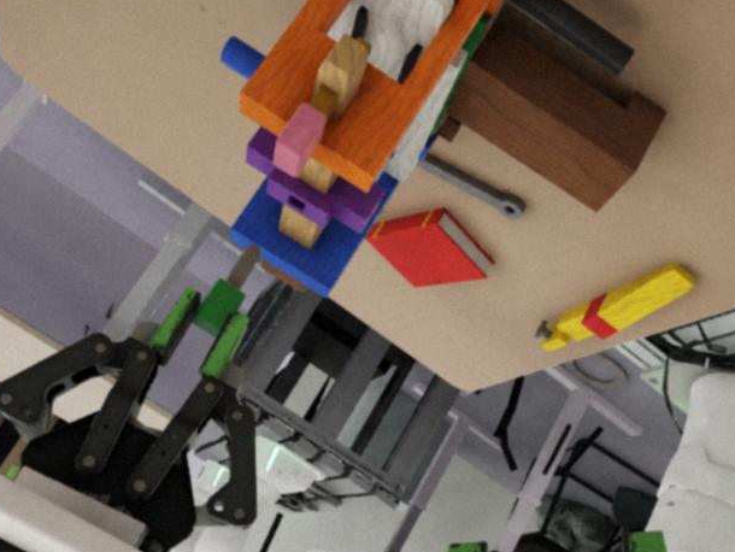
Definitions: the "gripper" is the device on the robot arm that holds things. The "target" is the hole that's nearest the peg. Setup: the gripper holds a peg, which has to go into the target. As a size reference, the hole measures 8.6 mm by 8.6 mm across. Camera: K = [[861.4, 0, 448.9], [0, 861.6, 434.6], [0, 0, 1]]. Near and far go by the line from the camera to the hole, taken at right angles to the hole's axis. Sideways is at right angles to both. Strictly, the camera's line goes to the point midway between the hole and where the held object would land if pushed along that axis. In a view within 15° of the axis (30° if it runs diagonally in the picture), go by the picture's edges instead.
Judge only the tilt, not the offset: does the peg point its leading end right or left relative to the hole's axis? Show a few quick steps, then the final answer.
Leading end at x=255, y=247
50 mm back along its center line: x=208, y=324
If it were straight, that would be at x=203, y=323
The difference has a component of 4.5 px right
At about 2.07 px/mm, that's 4.5 / 2.07 = 2.2 mm
Its rear end leans asin(2.2 / 50) = 3° that way, so its leading end points left
Answer: left

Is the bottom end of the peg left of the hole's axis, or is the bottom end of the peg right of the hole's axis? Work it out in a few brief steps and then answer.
Leading end at x=255, y=247, hole at x=296, y=203
Gap along the axis ≈ 32.4 mm
Pushed straight in, it lands at x=287, y=200
Its miss has a component of 9.5 px left
Scale that way ≈ 1.96 px/mm
Offset = 9.5 / 1.96 = 4.8 mm
Answer: left
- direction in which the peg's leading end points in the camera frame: [0.39, -0.85, 0.35]
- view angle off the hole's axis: 65°
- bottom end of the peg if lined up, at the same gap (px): x=265, y=250
